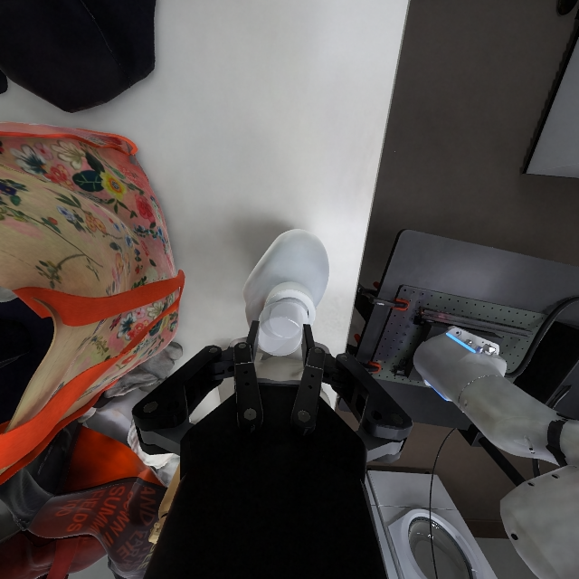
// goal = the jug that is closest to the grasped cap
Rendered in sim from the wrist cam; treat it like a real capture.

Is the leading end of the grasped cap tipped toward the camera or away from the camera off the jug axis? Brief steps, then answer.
Leading end at (281, 321)
20 mm back along its center line: (280, 333)
If it were straight, that would be at (280, 331)
The difference has a component of 1.4 px away from the camera
At about 0.96 px/mm, that's 1.4 / 0.96 = 1.5 mm
Its rear end leans asin(1.5 / 20) = 4° that way, so its leading end points toward the camera
=> Toward
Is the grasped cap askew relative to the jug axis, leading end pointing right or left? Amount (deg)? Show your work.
Leading end at (281, 321)
20 mm back along its center line: (280, 333)
If it were straight, that would be at (280, 331)
The difference has a component of 0.1 px right
At about 1.09 px/mm, that's 0.1 / 1.09 = 0.1 mm
Its rear end leans asin(0.1 / 20) = 0° that way
=> 0 degrees
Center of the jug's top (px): (288, 320)
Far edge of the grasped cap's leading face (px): (280, 340)
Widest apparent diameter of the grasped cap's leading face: 45 px
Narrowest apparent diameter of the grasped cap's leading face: 39 px
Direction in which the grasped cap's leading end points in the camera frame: [-0.01, -0.39, 0.92]
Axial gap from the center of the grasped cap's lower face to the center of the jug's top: 3.3 mm
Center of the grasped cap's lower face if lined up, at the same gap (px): (288, 321)
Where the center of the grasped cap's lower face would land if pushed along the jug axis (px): (281, 320)
